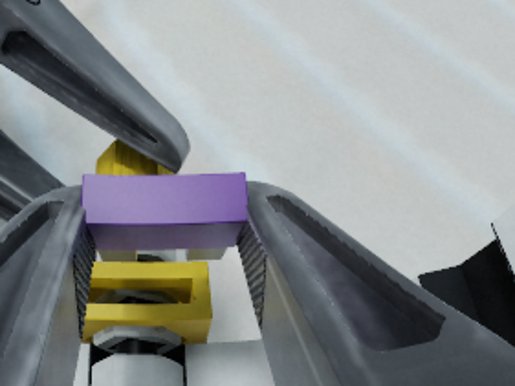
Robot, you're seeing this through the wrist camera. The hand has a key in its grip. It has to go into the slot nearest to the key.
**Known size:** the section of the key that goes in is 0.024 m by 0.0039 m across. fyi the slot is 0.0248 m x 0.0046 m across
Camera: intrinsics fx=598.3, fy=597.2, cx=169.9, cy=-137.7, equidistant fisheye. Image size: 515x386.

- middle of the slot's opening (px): (136, 291)
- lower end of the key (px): (161, 255)
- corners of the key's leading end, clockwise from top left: (106, 249), (215, 248), (216, 260), (105, 261)
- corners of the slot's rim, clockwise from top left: (79, 277), (193, 278), (194, 303), (78, 302)
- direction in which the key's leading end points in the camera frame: [-0.03, 0.76, 0.65]
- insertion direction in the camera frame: [-0.03, 0.91, 0.42]
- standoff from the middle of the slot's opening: 11.8 mm
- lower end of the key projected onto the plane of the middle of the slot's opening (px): (160, 278)
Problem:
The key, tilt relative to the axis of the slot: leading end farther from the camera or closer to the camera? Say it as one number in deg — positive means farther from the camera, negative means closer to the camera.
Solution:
16
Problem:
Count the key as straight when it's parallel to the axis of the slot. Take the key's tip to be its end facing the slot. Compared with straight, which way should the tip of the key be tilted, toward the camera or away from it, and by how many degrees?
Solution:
Toward the camera, 16°
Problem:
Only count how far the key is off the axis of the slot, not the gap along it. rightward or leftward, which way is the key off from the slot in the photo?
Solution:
rightward
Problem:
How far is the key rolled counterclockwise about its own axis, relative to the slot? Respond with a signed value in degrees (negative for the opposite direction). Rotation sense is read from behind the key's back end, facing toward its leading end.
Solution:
0
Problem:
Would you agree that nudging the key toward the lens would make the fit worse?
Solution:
No
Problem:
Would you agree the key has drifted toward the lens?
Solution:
No
